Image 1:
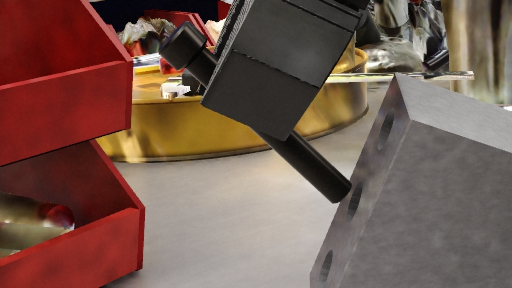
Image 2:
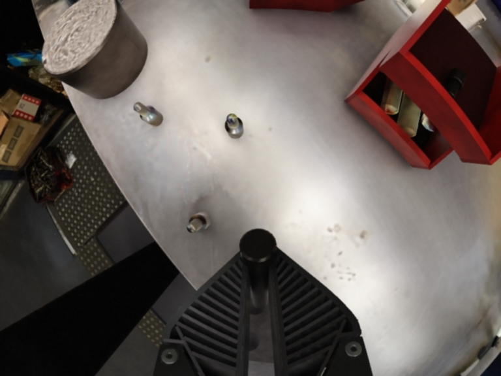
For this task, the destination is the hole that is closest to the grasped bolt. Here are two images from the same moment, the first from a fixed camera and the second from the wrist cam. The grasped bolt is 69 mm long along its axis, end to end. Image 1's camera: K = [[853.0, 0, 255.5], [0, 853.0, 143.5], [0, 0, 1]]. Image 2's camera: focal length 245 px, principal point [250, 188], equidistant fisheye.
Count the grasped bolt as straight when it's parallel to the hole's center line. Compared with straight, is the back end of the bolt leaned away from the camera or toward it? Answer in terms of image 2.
Toward the camera
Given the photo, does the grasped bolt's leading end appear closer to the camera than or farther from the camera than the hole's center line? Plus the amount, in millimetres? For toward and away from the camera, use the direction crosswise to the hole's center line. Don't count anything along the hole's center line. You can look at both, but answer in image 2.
0.2 mm closer
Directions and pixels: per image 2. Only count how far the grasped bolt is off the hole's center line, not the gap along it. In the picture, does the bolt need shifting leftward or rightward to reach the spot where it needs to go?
It needs shifting leftward.
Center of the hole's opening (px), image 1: [354, 202]
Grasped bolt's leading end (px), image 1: [342, 193]
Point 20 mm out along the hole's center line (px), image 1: [290, 181]
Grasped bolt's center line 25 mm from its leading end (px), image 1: [283, 139]
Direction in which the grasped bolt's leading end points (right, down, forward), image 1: [0.72, 0.66, 0.23]
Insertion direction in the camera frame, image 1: [0.95, 0.31, 0.08]
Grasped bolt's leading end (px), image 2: [260, 302]
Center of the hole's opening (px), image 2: [254, 306]
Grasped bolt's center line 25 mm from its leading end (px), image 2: [259, 288]
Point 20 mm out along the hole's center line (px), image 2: [255, 281]
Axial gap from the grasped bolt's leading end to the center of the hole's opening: 3.5 mm
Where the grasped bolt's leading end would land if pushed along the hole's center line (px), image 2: [260, 306]
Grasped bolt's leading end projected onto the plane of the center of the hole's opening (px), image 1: [353, 197]
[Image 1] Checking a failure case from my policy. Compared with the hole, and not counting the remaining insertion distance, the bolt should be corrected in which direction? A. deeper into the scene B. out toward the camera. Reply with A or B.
B
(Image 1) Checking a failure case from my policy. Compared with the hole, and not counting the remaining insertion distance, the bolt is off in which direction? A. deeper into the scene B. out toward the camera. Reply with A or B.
A
